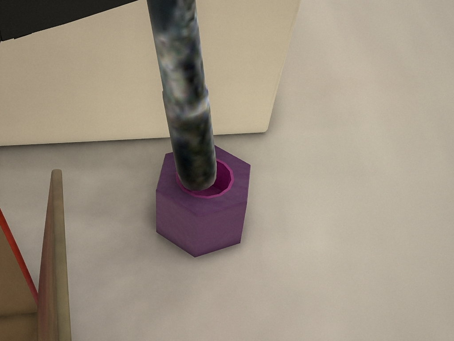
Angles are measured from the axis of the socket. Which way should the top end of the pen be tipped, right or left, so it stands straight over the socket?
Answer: It should be tipped right.
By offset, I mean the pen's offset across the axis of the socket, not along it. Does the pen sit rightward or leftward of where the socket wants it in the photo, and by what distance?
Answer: Leftward, 2.4 mm
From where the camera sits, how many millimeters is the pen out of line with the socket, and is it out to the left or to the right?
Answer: 2.4 mm, to the left
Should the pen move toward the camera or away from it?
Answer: away
